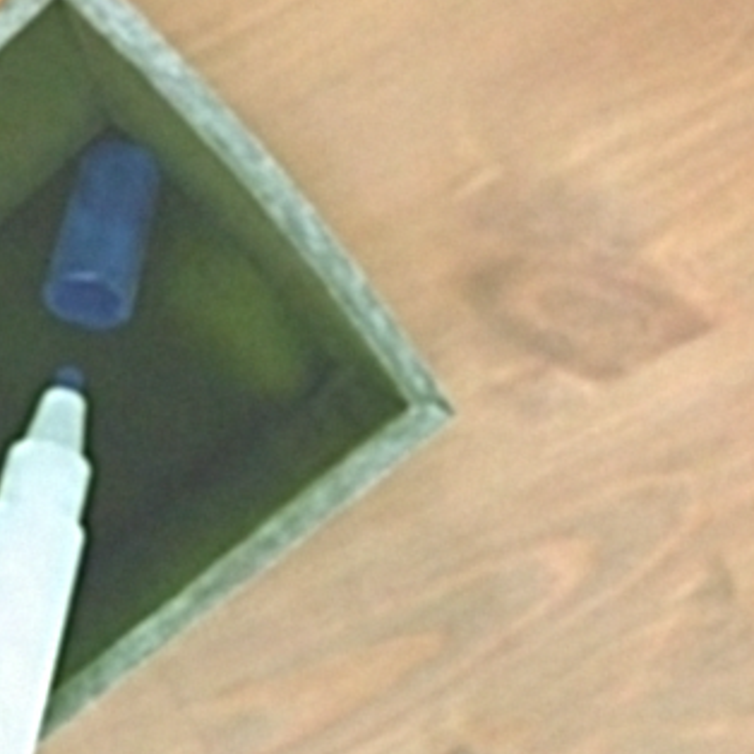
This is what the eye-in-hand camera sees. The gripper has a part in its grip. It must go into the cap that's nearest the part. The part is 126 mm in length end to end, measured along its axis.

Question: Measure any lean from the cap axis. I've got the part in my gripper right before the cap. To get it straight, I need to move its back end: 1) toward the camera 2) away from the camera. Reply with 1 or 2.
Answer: 2
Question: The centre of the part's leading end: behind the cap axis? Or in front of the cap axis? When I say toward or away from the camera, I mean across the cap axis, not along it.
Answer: in front
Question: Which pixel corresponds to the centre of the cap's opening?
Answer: (87, 301)
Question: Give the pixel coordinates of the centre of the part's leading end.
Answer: (71, 372)
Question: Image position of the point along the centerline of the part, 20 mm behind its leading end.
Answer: (45, 475)
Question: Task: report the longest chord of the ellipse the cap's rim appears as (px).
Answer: 73
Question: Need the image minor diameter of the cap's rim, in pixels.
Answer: 42
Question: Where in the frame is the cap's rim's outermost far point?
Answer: (82, 322)
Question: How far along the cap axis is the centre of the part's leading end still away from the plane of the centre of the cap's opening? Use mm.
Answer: 19 mm
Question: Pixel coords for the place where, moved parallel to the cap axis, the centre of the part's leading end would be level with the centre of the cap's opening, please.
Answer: (94, 284)
